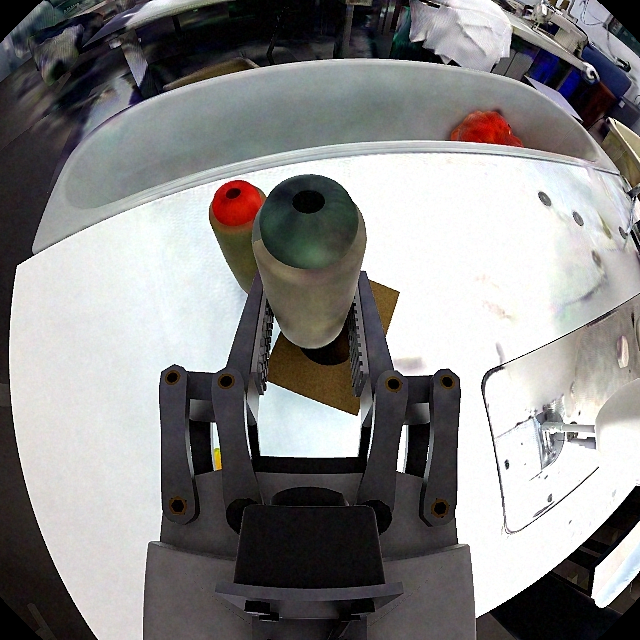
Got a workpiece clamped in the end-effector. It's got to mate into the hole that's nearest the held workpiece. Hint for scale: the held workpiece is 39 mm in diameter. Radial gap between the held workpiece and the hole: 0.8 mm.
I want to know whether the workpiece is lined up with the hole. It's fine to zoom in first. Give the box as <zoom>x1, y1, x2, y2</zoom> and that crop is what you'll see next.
<zoom>150, 150, 460, 460</zoom>
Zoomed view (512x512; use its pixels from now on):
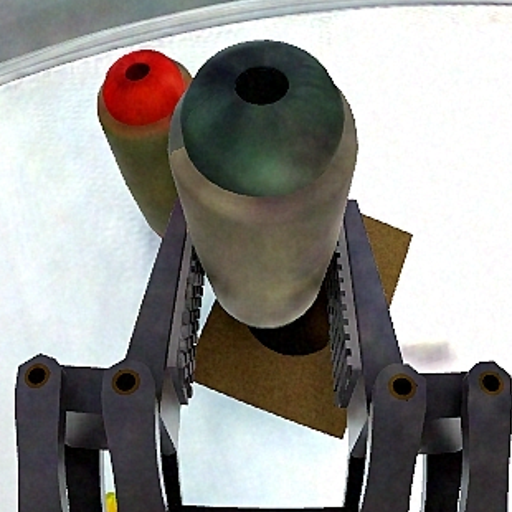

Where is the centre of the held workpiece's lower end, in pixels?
[266, 278]

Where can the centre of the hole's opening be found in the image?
[296, 302]

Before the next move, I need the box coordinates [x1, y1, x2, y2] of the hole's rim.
[242, 250, 349, 355]

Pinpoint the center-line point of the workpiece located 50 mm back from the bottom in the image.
[265, 232]

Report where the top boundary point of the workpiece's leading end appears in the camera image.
[266, 230]

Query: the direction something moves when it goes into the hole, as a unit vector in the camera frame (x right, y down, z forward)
[-0.05, 0.25, 0.97]

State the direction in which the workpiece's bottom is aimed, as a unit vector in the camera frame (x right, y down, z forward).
[-0.02, 0.24, 0.97]

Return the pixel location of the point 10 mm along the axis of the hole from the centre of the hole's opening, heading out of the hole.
[298, 296]

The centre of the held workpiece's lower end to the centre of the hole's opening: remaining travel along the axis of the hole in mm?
Hard to tell when looking along the axis: roughly 4 to 23 mm. A look from the side would settle it.

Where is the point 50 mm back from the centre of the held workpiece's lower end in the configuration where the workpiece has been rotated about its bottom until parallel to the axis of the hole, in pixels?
[270, 231]

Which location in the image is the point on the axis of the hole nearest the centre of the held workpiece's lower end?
[297, 298]

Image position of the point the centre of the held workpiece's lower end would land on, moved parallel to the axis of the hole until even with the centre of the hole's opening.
[266, 282]

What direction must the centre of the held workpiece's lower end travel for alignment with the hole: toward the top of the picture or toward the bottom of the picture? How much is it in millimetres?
Down, 7.4 mm

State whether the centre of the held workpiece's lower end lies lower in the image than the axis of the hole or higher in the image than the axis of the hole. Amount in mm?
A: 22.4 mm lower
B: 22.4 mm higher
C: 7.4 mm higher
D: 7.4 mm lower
C

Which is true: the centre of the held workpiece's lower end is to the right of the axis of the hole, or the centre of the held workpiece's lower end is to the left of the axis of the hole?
Left

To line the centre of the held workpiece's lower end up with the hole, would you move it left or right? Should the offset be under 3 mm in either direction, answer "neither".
Right

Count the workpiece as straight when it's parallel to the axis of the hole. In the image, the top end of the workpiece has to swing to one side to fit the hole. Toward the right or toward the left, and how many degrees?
Toward the right, 2°

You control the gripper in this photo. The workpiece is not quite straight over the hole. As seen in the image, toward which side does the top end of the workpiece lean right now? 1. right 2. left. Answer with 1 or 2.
2

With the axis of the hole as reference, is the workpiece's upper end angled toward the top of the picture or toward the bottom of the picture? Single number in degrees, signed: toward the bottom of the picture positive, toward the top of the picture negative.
0
